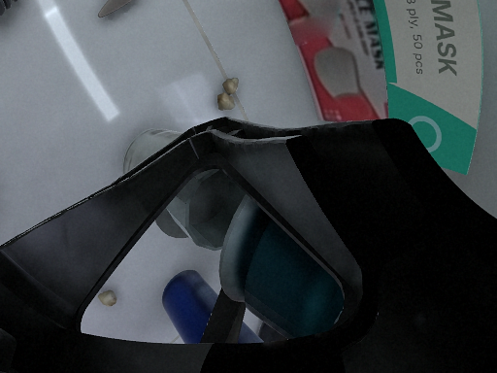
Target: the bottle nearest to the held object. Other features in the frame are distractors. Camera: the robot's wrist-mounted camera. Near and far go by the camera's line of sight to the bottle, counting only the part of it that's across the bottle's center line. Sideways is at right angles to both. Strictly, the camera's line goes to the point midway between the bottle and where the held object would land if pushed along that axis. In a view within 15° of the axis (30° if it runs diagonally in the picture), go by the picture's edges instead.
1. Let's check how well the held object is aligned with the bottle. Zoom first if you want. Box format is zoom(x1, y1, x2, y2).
zoom(60, 93, 340, 373)
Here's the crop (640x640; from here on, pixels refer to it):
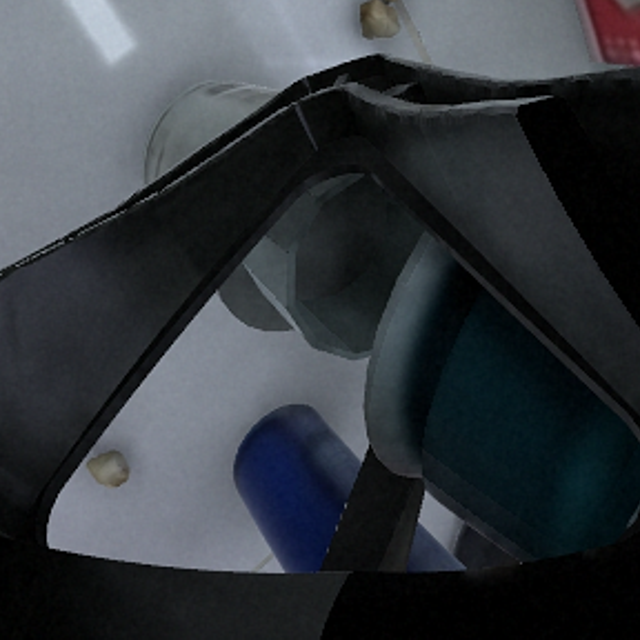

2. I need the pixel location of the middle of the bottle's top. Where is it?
(382, 266)

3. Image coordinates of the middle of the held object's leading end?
(508, 314)

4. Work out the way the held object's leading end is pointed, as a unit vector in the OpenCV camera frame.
[-0.62, -0.26, 0.74]

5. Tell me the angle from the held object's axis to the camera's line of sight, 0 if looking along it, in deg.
55 degrees

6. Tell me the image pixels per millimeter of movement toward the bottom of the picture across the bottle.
6.9

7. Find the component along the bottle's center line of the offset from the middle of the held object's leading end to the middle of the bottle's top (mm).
24.6 mm

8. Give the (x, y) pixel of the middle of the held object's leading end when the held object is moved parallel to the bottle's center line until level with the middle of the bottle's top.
(385, 245)

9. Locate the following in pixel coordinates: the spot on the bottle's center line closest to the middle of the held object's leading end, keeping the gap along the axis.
(502, 340)

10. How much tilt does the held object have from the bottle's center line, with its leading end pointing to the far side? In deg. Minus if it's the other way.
0

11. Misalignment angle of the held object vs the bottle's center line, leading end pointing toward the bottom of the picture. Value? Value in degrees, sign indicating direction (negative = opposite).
0

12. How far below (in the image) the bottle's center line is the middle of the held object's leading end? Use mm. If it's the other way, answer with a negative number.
-2.8

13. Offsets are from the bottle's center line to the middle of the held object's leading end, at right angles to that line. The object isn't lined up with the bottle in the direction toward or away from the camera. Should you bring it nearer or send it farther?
Farther
